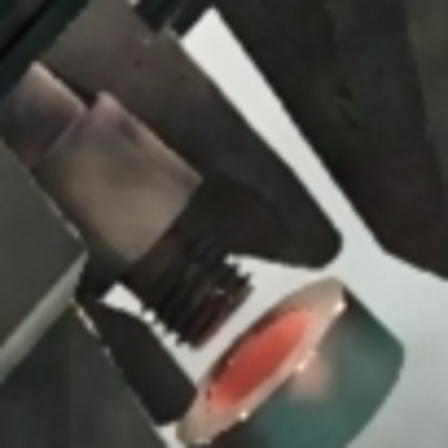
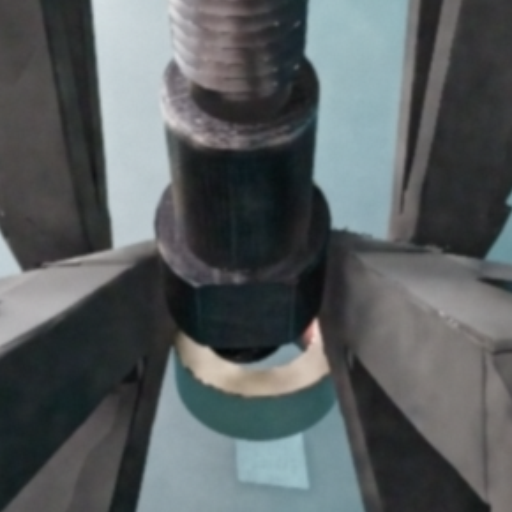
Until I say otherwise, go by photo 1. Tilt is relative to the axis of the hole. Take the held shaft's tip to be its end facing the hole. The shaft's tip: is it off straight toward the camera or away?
Toward, by 13.0°.

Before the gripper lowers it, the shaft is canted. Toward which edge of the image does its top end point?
Left

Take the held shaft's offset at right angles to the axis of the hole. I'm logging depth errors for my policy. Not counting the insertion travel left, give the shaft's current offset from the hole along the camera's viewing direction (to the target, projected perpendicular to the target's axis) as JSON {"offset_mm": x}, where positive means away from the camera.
{"offset_mm": 5}
